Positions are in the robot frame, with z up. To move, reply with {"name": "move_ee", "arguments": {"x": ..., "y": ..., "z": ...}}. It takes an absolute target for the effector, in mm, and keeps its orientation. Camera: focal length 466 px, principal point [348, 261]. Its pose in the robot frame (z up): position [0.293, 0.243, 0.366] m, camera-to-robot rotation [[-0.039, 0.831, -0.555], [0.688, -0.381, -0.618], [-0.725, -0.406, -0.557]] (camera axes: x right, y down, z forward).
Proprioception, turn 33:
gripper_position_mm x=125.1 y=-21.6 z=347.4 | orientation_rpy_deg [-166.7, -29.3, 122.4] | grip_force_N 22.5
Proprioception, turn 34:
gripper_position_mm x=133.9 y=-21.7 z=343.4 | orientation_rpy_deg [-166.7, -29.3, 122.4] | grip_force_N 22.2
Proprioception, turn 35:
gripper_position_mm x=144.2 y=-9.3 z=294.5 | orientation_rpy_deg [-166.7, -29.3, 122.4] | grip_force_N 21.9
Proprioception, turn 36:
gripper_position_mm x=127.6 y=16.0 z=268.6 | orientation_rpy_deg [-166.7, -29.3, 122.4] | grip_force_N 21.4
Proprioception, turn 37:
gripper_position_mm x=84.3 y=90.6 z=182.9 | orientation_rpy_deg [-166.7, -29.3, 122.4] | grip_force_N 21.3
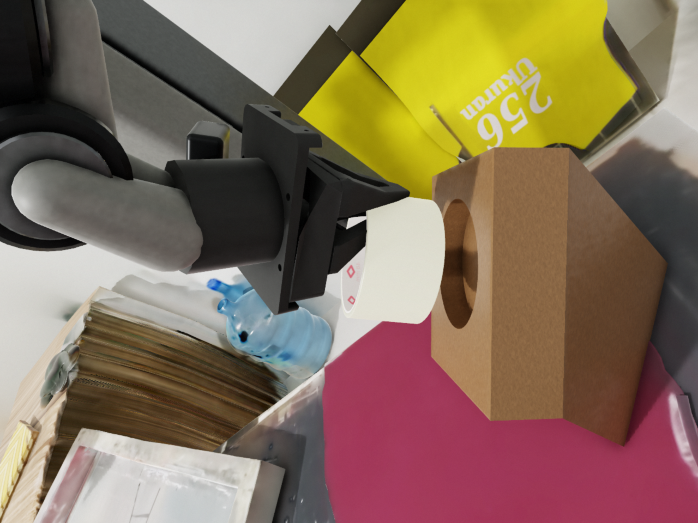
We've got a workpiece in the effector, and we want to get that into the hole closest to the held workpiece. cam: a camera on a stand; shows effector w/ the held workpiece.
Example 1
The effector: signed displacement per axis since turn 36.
x=-43.3 y=74.6 z=-85.7
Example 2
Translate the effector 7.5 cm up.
{"name": "move_ee", "arguments": {"x": 84.3, "y": 90.6, "z": 257.9}}
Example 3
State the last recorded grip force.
21.3 N
